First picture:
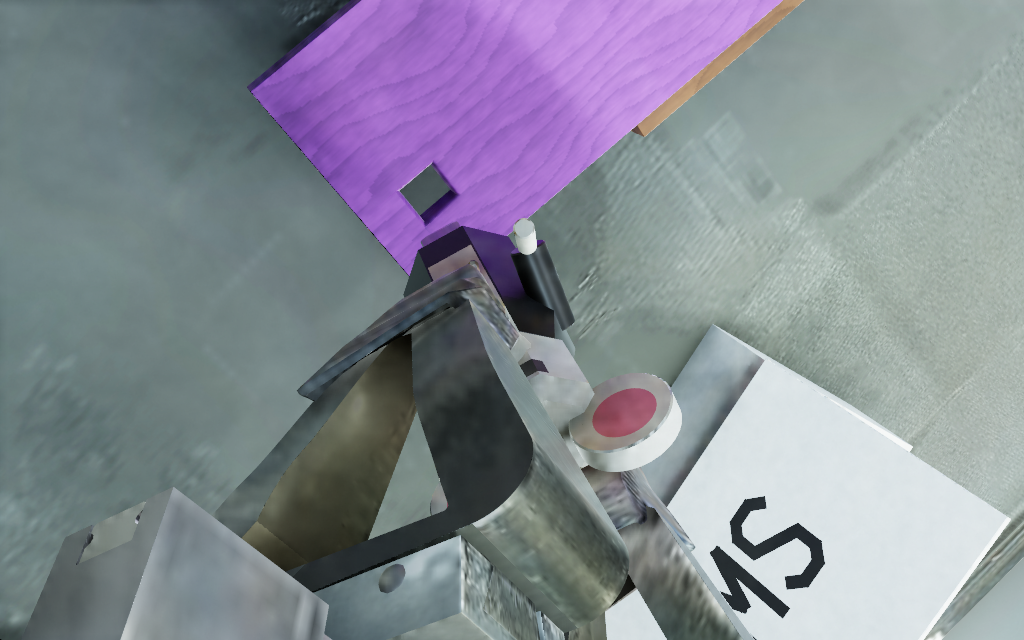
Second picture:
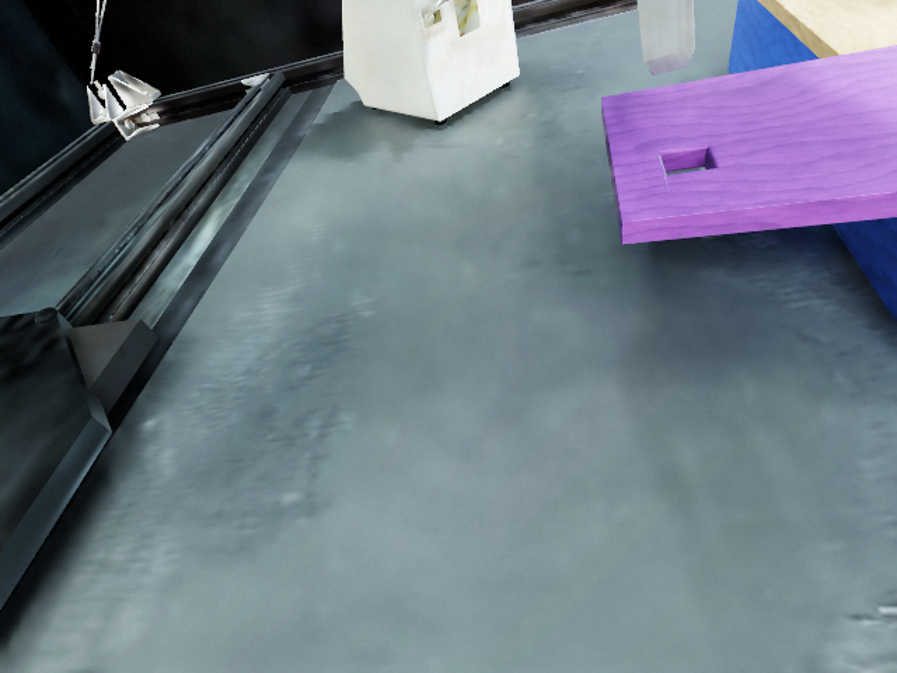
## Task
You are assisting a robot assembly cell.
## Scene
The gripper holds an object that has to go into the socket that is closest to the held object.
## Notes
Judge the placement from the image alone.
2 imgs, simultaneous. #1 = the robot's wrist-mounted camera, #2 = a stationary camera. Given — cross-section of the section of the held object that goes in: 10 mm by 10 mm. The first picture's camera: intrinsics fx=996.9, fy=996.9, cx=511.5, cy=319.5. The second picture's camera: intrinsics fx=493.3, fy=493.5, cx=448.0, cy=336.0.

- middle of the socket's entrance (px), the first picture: (429, 193)
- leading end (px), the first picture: (444, 241)
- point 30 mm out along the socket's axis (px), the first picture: (468, 227)
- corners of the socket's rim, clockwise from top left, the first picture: (398, 191), (433, 162), (459, 195), (425, 224)
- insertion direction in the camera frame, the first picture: [-0.38, -0.37, 0.85]
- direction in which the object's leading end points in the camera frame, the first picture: [-0.25, -0.46, 0.85]
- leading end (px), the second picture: (670, 65)
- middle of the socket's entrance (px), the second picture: (687, 159)
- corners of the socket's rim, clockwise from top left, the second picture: (659, 151), (708, 144), (718, 167), (666, 173)
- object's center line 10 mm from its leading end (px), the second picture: (666, 15)
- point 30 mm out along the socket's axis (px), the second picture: (702, 26)
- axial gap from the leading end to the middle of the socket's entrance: 24.0 mm
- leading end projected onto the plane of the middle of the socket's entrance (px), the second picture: (662, 165)
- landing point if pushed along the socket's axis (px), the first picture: (415, 212)
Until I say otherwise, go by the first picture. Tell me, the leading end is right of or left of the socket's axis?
left
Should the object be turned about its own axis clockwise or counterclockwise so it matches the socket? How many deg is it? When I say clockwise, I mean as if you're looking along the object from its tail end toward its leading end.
8.4° counterclockwise
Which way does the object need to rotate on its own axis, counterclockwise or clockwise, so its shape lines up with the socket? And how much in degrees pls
8.4° counterclockwise
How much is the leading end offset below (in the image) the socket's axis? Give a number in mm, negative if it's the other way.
4.8
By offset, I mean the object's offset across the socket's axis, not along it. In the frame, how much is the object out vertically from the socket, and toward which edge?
4.8 mm, toward the bottom edge
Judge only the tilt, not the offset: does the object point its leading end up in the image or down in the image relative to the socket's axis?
up
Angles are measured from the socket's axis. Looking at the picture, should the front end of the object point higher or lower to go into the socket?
lower
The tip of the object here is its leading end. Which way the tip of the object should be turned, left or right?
It should be turned to the left.
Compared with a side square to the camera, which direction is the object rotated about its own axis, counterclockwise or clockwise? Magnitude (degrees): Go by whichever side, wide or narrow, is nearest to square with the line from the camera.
2.5° counterclockwise
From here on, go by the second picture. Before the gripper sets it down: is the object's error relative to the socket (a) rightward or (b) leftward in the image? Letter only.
b
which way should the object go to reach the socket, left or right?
right
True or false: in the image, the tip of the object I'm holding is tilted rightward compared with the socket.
True
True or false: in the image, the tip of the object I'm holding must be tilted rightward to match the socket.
False
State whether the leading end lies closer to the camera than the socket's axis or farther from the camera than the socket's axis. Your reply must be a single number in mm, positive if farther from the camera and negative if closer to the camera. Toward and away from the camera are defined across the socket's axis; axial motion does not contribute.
-2.7
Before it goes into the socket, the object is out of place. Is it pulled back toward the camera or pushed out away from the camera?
Pulled back
